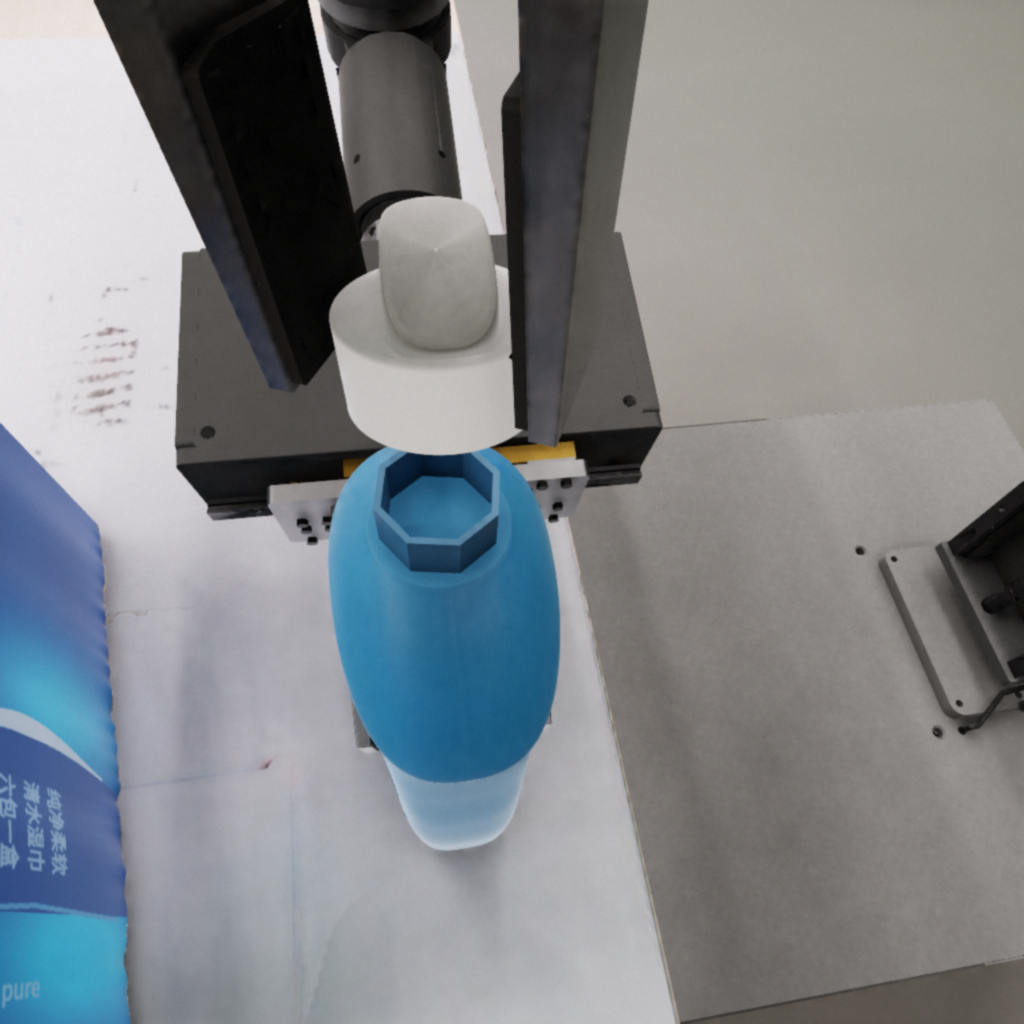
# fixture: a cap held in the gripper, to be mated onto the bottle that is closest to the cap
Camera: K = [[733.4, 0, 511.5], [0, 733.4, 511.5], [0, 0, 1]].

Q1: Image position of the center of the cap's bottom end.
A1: [444, 394]
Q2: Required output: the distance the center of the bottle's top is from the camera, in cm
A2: 14.8 cm
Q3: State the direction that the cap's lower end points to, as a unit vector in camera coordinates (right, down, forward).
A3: [-0.01, 0.73, 0.69]
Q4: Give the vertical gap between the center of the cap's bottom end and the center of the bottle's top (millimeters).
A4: 31.6 mm
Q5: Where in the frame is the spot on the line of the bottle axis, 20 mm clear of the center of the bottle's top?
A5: [434, 430]
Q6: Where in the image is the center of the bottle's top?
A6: [437, 489]
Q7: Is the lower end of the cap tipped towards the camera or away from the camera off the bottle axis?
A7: Towards
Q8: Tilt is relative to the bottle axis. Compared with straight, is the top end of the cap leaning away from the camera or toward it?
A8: Away
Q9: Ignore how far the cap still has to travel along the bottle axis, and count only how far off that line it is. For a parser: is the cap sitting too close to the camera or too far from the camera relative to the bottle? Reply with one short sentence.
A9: It is too close to the camera.
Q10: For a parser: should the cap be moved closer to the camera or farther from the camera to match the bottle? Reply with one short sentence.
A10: It should be moved farther from the camera.
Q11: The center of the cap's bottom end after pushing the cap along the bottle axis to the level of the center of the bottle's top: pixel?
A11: [448, 495]
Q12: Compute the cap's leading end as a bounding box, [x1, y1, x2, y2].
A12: [347, 343, 541, 455]
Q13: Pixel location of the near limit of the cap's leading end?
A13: [447, 455]
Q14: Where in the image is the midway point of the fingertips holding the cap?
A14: [436, 357]
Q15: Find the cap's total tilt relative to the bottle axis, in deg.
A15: 17°
